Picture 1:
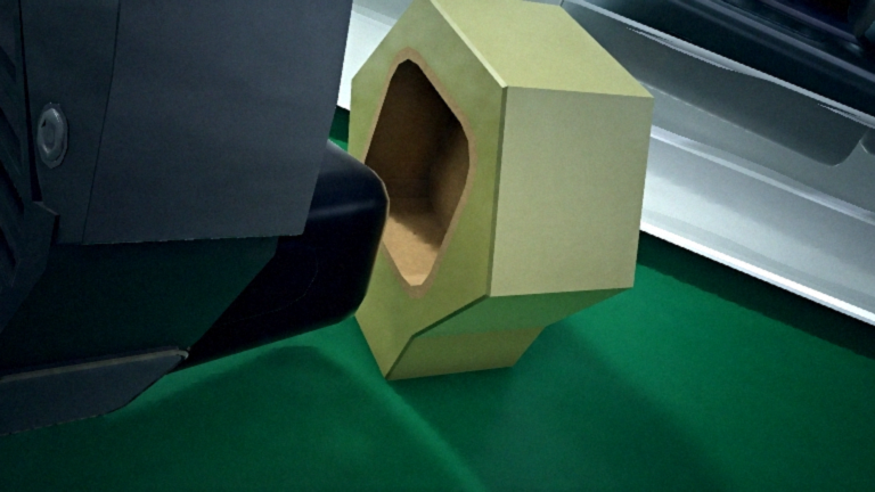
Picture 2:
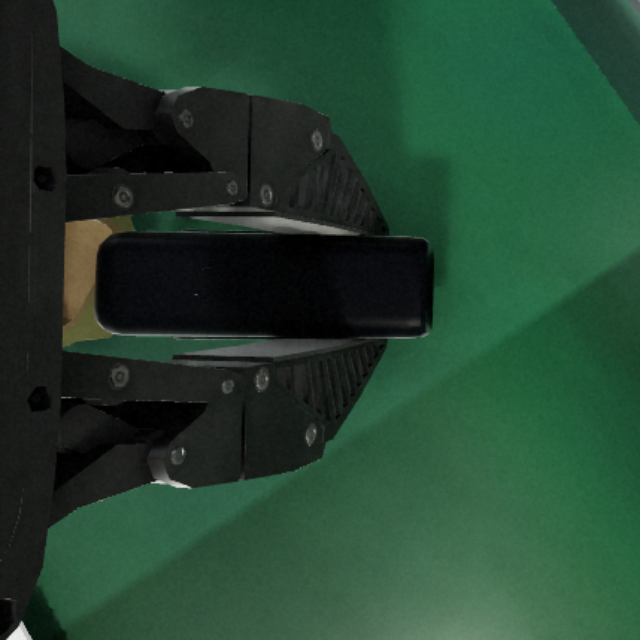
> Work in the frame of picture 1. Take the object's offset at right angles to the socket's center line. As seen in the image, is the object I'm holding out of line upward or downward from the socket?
downward
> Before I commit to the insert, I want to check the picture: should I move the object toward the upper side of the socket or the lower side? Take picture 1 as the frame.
Move it toward the upper side in the picture.
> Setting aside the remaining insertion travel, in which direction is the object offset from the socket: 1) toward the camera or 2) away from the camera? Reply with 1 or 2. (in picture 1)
2
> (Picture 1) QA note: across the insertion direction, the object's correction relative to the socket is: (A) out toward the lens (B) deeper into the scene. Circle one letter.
A
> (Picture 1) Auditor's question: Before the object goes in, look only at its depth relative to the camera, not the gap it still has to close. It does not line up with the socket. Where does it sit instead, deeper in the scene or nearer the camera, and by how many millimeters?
Deeper in the scene, 4 mm
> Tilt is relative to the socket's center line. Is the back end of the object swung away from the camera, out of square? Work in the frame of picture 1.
No
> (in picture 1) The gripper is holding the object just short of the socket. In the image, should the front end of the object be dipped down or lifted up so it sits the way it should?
down
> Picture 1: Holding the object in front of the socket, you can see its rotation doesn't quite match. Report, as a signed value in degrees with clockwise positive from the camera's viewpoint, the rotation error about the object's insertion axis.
-9 degrees
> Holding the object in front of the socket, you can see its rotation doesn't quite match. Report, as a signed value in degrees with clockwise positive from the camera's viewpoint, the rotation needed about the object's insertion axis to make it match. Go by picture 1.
+9 degrees
